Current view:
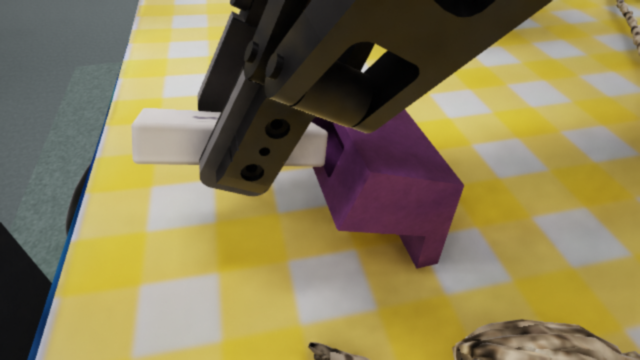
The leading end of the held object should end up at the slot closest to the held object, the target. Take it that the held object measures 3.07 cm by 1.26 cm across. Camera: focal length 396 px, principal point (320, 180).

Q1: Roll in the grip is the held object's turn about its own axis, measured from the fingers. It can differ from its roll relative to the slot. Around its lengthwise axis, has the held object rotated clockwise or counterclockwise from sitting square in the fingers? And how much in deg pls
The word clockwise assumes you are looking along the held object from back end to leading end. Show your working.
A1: Across its leading end, its midline runs from (312, 156) to (315, 122)
Square in the fingers, that would run from (310, 153) to (317, 125)
So it's rolled about 25° counterclockwise
Answer: 25° counterclockwise
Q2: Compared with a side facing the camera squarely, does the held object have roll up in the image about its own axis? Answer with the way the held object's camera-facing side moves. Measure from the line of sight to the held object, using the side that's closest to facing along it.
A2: No
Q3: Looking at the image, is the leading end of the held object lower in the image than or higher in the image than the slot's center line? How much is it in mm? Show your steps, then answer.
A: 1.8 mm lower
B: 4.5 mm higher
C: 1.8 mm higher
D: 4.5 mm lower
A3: Leading end at (314, 139), slot at (324, 136)
Gap along the axis ≈ 3.0 mm
Pushed straight in, it lands at (321, 141)
Its miss has a component of 5.0 px down in the image
Scale that way ≈ 2.73 px/mm
Offset = 5.0 / 2.73 = 1.8 mm
Answer: A
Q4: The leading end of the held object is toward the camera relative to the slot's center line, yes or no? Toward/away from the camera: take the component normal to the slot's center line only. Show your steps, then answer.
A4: Leading end at (314, 139), slot at (324, 136)
Gap along the axis ≈ 3.0 mm
Pushed straight in, it lands at (321, 141)
Its miss has a component of 1.7 px away from the camera
Scale that way ≈ 1.14 px/mm
Offset = 1.7 / 1.14 = 1.5 mm
Answer: No
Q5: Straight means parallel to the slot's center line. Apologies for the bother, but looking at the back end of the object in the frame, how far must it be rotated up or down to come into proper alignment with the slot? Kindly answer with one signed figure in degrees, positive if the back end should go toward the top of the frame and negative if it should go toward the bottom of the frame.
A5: +7°
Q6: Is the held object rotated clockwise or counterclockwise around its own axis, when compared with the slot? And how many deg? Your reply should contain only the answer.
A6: 23° counterclockwise
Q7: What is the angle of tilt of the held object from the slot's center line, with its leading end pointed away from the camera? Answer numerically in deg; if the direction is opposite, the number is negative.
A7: -6
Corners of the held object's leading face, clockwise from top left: (304, 116), (329, 130), (325, 167), (301, 147)
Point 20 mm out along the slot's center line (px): (272, 127)
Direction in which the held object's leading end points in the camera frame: [0.95, 0.00, 0.32]
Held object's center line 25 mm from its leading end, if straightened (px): (247, 128)
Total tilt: 9°
